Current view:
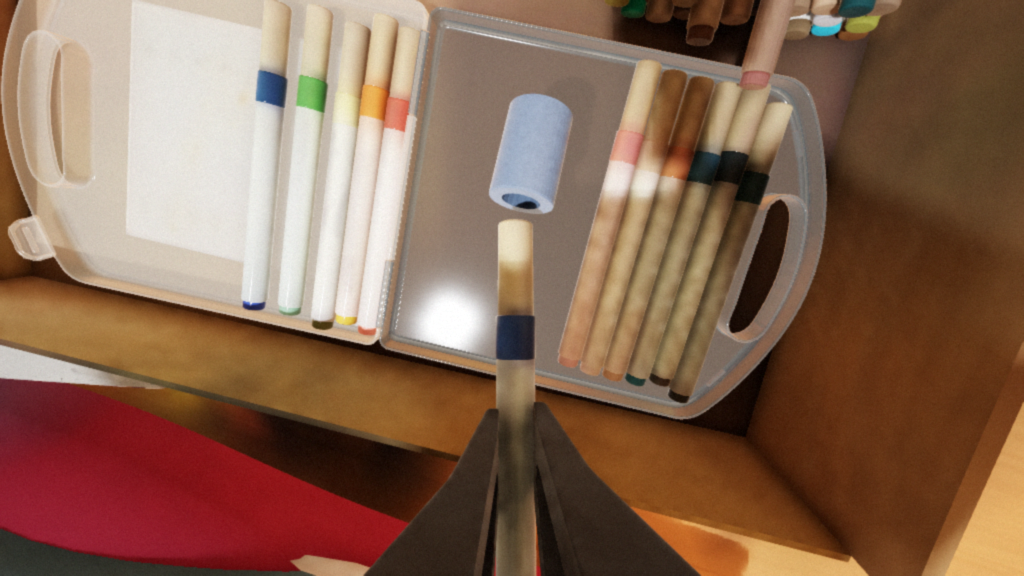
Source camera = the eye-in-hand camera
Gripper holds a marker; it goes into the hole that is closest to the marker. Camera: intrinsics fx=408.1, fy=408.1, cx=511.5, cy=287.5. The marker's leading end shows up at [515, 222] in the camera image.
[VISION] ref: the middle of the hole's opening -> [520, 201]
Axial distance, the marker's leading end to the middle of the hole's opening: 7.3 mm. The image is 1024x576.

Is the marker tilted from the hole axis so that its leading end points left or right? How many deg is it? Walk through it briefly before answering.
Leading end at [515, 222]
50 mm back along its center line: [515, 403]
If it were straight, that would be at [474, 399]
The difference has a component of 41.0 px right
At about 3.72 px/mm, that's 41.0 / 3.72 = 11.0 mm
Its rear end leans asin(11.0 / 50) = 13° that way, so its leading end points left
=> left, 13°

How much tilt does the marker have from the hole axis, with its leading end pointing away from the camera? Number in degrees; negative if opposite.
-1

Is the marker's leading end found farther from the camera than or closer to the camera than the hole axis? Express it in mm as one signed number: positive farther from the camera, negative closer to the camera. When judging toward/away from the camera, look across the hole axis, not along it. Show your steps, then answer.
Leading end at [515, 222], hole at [520, 201]
Gap along the axis ≈ 7.3 mm
Pushed straight in, it lands at [521, 198]
Its miss has a component of 3.2 px closer to the camera
Scale that way ≈ 1.18 px/mm
Offset = 3.2 / 1.18 = 2.7 mm
=> -2.7

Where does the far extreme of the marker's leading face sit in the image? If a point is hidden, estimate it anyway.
[514, 227]

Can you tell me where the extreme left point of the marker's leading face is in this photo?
[498, 222]

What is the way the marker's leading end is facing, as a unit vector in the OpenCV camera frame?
[0.00, -1.00, 0.10]
